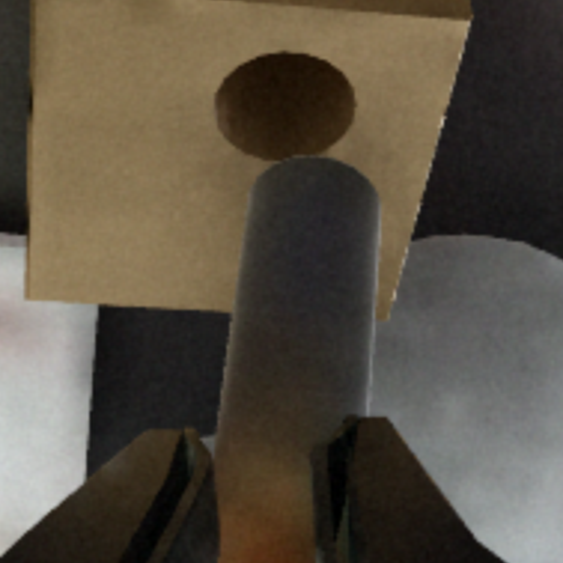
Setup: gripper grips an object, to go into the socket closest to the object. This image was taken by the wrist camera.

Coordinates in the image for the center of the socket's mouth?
(284, 108)
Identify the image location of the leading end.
(314, 202)
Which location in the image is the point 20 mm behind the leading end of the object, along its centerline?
(298, 361)
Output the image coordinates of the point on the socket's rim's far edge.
(289, 161)
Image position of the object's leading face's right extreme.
(382, 202)
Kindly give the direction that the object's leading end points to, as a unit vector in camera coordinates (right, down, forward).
[0.07, -0.80, 0.60]
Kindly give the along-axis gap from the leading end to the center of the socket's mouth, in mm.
9.6
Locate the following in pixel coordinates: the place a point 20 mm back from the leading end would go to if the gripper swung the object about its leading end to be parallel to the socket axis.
(328, 363)
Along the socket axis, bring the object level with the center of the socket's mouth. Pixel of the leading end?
(308, 133)
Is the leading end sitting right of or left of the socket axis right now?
right
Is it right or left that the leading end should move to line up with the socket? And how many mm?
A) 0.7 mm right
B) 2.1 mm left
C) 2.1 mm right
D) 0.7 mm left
B
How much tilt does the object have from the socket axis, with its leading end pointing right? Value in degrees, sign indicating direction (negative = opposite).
7
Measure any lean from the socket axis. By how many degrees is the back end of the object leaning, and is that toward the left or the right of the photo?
7°, toward the left.
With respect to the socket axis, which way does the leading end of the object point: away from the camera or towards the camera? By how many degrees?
1 degree away
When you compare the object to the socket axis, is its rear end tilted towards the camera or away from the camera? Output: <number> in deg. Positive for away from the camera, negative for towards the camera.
-1
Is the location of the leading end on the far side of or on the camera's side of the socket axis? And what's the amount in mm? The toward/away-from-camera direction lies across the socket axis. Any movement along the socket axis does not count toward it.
3.4 mm to the far side
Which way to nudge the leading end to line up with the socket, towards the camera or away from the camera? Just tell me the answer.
towards
